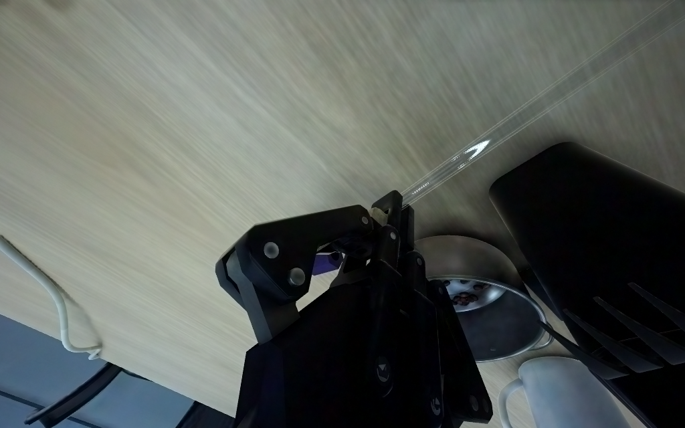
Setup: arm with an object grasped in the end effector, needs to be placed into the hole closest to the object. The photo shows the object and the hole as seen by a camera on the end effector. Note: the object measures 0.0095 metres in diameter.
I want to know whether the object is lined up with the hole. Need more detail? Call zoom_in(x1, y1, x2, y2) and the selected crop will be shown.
zoom_in(280, 200, 380, 300)
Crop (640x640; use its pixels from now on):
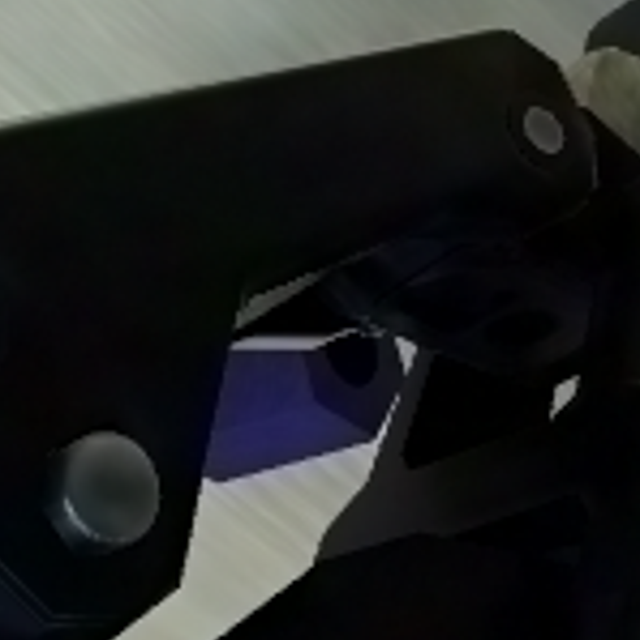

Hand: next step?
Swing the object's back end 14 degrees toward the bottom of the picture and 4 degrees to the far side, pivoting on its leading end. Shift the object 0.39 cm toward the bottom of the picture and 0.25 cm to the far side. Then slide it straight in.
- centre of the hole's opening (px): (349, 339)
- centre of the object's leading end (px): (357, 303)
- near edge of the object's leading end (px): (335, 310)
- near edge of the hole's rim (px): (324, 348)
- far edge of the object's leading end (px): (379, 295)
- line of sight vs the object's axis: 55 degrees
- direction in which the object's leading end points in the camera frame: [-0.69, 0.54, 0.47]
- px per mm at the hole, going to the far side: 4.4
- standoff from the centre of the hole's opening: 0.42 cm
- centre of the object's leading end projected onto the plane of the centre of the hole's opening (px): (329, 312)
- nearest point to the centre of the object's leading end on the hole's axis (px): (377, 330)
